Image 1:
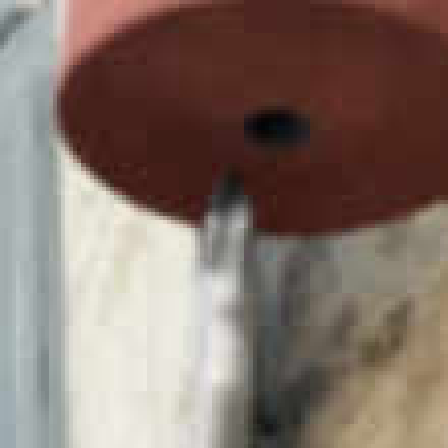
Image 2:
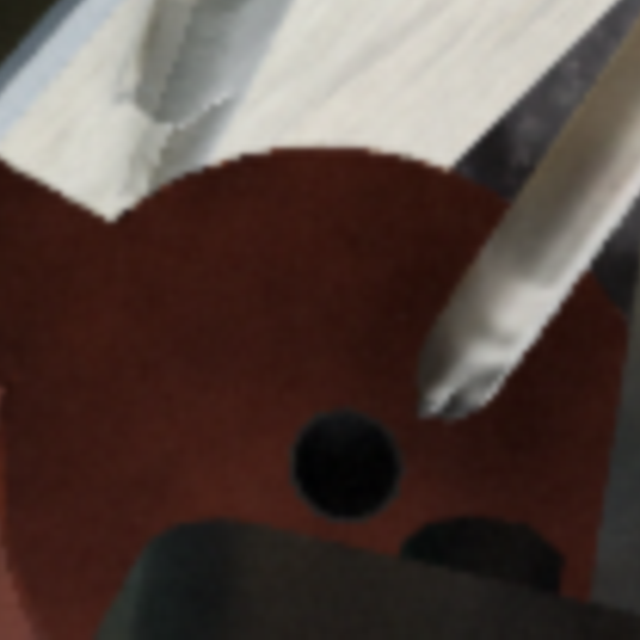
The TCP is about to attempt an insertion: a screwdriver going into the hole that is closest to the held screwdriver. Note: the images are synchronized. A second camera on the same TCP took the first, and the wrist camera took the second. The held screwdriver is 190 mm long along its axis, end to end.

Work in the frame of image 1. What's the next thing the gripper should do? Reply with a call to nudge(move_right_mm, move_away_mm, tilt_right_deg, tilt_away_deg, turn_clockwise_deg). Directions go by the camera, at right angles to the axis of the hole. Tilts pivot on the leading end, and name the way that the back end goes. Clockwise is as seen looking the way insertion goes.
nudge(3.7, -3.1, 2, -4, 0)
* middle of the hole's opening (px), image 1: [277, 127]
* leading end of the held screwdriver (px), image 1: [234, 172]
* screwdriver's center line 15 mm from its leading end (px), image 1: [224, 323]
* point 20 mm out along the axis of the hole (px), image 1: [272, 324]
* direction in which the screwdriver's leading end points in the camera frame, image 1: [0.09, -0.88, 0.47]
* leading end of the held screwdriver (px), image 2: [428, 409]
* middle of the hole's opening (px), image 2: [346, 466]
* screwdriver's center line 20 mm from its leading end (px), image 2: [535, 258]
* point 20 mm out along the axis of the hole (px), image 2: [436, 337]
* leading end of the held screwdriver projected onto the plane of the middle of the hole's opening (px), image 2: [415, 427]
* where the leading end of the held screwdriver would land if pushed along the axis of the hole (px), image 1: [235, 145]
